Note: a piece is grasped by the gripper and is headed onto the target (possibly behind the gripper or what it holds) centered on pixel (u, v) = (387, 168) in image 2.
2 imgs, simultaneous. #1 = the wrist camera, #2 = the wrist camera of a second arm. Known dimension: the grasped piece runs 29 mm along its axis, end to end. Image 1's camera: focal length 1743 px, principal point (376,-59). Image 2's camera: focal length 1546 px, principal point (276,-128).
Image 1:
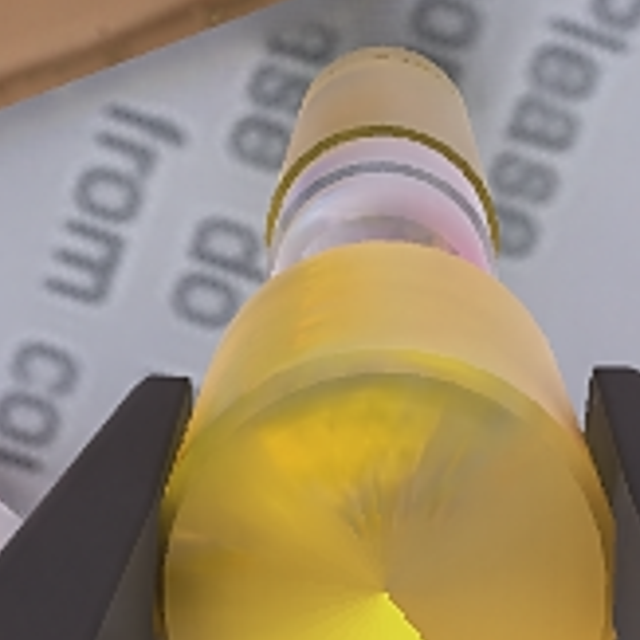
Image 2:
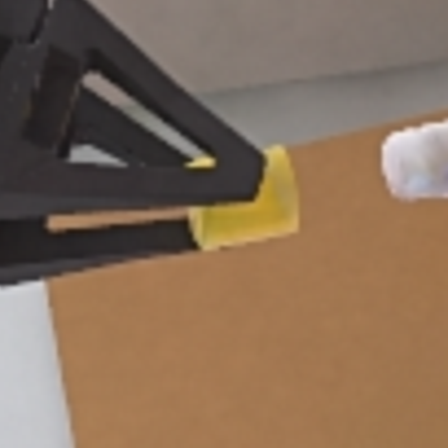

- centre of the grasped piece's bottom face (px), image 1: (383,423)
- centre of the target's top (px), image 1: (380,318)
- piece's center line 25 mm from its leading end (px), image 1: (384,562)
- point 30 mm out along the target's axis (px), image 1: (378,433)
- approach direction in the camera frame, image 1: [0.01, -0.06, 1.00]
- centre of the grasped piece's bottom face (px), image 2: (287,189)
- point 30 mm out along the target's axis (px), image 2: (293,183)
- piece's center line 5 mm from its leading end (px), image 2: (271,192)
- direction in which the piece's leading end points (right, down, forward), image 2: [0.96, -0.13, 0.23]
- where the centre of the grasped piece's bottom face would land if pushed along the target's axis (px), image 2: (388,173)
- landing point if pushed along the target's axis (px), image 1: (384,301)
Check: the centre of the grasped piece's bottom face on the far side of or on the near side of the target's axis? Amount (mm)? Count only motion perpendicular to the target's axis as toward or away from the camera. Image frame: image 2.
near side, 0.3 mm
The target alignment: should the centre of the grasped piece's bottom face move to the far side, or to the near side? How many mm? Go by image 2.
far side, 0.3 mm
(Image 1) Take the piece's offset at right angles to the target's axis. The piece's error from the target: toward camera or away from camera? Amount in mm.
Toward camera, 1.5 mm.
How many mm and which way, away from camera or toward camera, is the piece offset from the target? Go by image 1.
1.5 mm toward the camera.
